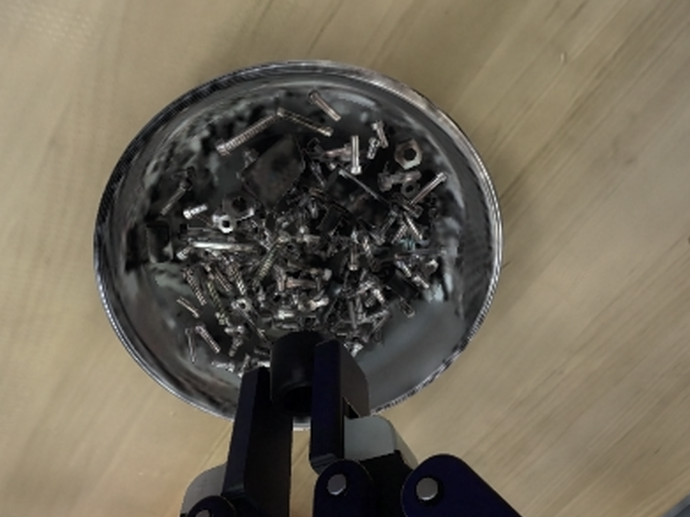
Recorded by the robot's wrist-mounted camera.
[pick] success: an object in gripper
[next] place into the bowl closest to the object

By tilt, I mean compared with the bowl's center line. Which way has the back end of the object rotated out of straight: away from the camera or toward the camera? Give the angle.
Away from the camera, 15°
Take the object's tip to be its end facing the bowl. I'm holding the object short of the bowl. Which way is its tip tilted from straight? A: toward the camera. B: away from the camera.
A
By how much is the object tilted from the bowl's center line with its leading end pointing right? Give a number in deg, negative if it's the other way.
-2
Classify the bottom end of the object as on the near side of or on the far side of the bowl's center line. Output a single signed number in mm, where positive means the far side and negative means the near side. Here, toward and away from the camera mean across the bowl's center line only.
13.2
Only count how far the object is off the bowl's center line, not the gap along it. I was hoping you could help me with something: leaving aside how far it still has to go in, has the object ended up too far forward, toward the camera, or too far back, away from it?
back
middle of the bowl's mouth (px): [304, 278]
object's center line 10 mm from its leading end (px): [304, 378]
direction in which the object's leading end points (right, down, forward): [-0.10, -0.61, 0.79]
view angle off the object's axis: 52 degrees
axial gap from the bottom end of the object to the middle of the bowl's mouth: 24.2 mm
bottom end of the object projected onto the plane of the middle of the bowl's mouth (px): [301, 310]
